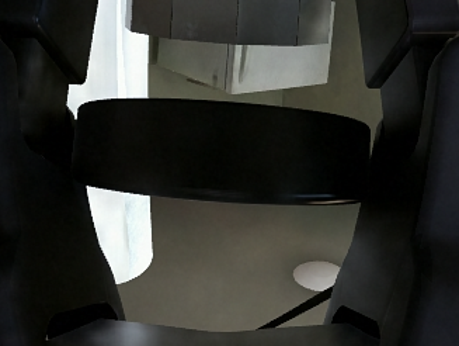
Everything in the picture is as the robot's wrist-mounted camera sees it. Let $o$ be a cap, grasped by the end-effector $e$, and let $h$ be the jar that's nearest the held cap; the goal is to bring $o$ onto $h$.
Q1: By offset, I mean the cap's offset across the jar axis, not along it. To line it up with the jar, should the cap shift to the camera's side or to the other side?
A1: the other side
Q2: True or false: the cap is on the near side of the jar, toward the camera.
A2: True
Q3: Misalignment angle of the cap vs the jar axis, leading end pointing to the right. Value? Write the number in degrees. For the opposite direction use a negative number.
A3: 0.4
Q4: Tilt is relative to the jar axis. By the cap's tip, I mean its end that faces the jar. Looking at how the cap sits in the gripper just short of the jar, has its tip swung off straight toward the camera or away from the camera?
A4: Its tip has swung 23.5° away from the camera.
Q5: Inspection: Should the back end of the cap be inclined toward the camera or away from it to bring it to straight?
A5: The back end should be inclined 23.5° away from the camera.
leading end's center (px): (223, 125)
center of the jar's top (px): (227, 33)
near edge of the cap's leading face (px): (226, 100)
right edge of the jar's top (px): (328, 39)
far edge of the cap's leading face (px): (222, 139)
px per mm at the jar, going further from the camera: 0.4
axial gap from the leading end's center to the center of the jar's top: 12.9 mm
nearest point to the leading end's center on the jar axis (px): (223, 99)
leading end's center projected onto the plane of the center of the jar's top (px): (228, 43)
